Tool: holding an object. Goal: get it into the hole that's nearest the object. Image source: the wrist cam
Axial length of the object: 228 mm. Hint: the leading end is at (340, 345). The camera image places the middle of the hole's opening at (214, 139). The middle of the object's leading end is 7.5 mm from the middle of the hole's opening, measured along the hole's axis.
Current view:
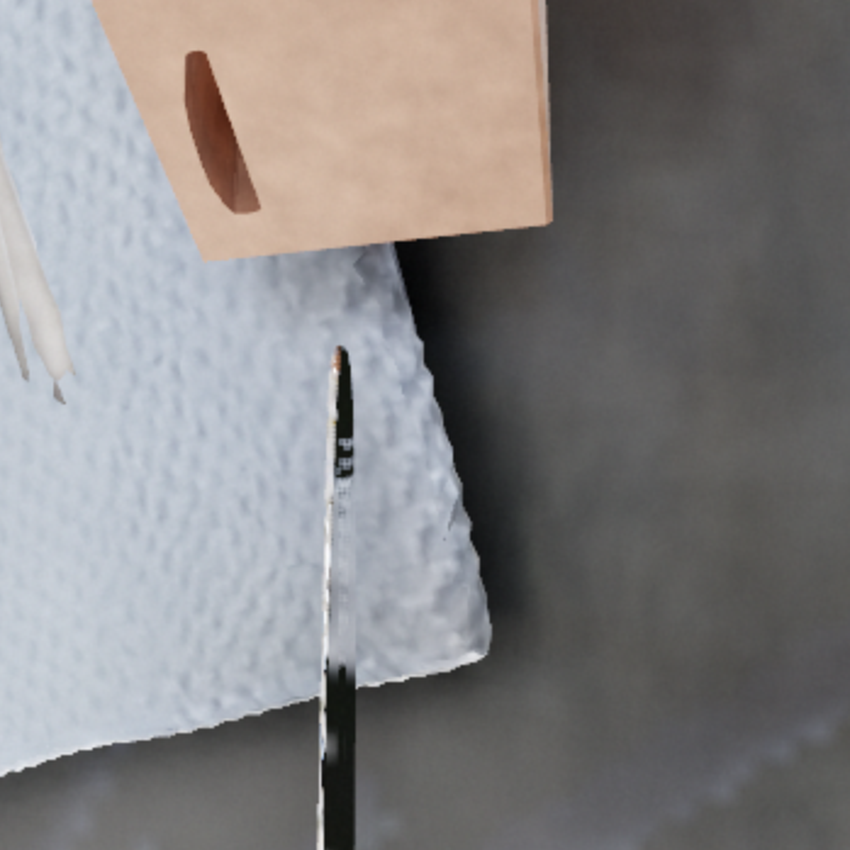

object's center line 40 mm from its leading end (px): (333, 748)
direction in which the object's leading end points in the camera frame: [0.02, -0.98, -0.21]
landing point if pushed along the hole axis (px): (342, 281)
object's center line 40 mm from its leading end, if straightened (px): (328, 733)
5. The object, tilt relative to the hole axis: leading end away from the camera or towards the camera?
towards
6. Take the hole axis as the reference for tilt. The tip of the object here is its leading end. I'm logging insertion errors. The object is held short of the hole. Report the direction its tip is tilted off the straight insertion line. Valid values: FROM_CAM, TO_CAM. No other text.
TO_CAM
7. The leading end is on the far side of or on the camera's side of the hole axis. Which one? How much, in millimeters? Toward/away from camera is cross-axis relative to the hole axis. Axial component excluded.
far side, 17.4 mm
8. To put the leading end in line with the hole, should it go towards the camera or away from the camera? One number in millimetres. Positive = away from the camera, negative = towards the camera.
-17.4
